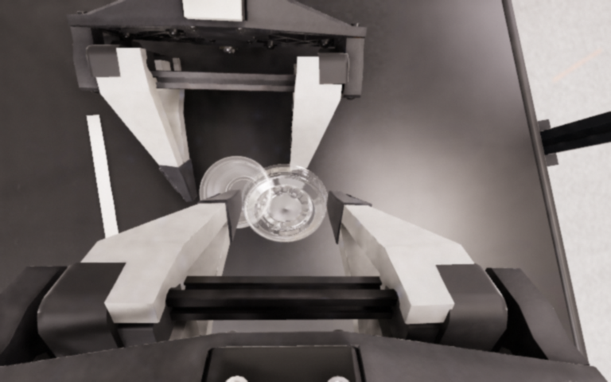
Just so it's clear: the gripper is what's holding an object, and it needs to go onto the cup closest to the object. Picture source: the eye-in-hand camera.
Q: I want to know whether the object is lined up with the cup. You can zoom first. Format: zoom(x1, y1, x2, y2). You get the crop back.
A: zoom(130, 0, 430, 300)
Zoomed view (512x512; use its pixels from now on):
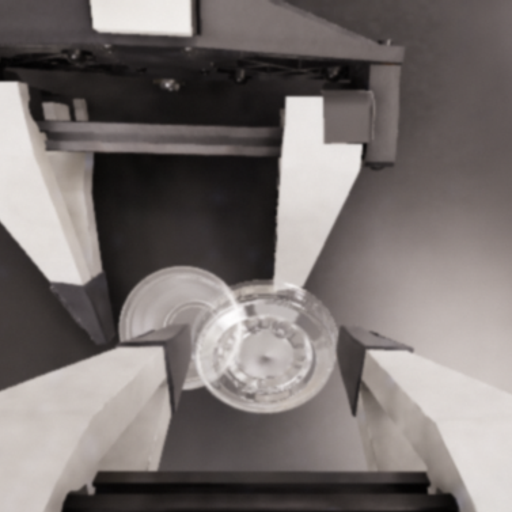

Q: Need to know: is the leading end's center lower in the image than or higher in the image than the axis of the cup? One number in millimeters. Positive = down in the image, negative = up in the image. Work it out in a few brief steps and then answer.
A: Leading end at [265, 347], cup at [181, 327]
Gap along the axis ≈ 18.9 mm
Pushed straight on, it lands at [264, 347]
Its miss has a component of 20.0 px down in the image
Scale that way ≈ 2.82 px/mm
Offset = 20.0 / 2.82 = 7.1 mm
So: +7.1

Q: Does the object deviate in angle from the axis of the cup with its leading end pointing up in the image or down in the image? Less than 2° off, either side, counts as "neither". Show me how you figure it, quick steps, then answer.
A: Leading end at [265, 347]
10 mm back along its center line: [264, 365]
If it were straight, that would be at [265, 347]
The difference has a component of 18.2 px down in the image
At about 3.3 px/mm, that's 18.2 / 3.3 = 5.5 mm
Its back end leans asin(5.5 / 10) = 33° that way, so its leading end points up in the image
So: up
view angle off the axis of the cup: 9°
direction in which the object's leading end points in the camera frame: [-0.05, -0.51, 0.86]
